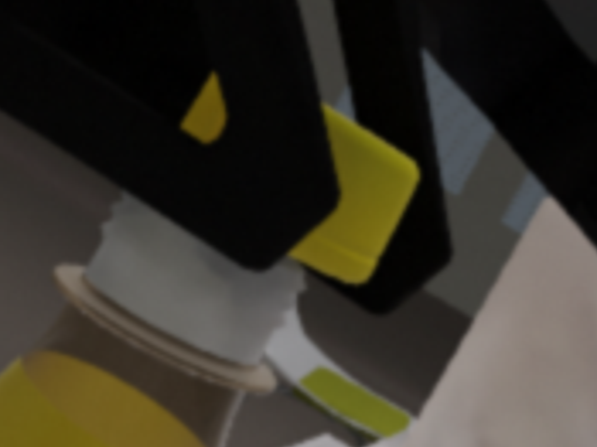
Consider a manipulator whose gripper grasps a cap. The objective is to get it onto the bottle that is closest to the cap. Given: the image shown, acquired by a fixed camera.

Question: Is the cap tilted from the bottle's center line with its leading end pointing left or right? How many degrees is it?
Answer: Left, 1°
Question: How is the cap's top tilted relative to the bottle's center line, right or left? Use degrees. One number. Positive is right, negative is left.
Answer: +1
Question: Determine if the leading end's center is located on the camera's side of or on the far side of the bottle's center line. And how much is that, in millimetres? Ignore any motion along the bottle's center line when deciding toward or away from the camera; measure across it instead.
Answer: Hard to tell from this view: probably between 12.0 mm to the camera's side and 6.0 mm to the far side. I'd look again from closer, or from another side.
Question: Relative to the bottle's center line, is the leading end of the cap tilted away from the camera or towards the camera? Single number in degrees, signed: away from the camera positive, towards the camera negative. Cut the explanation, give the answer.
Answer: +1
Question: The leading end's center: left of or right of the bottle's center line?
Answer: Right
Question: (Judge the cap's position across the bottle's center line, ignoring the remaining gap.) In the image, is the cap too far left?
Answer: No
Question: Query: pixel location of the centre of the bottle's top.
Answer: [222, 225]
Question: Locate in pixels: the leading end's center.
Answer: [264, 226]
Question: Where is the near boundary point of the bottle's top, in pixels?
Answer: [215, 234]
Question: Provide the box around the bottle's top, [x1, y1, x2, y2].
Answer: [132, 175, 308, 275]
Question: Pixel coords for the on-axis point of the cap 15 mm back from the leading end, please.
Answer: [318, 127]
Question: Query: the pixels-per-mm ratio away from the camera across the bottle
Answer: 0.8
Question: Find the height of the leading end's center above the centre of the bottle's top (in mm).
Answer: 2.4 mm
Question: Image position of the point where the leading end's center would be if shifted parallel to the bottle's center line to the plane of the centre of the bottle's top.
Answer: [256, 241]
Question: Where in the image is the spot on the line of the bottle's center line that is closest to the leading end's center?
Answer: [230, 209]
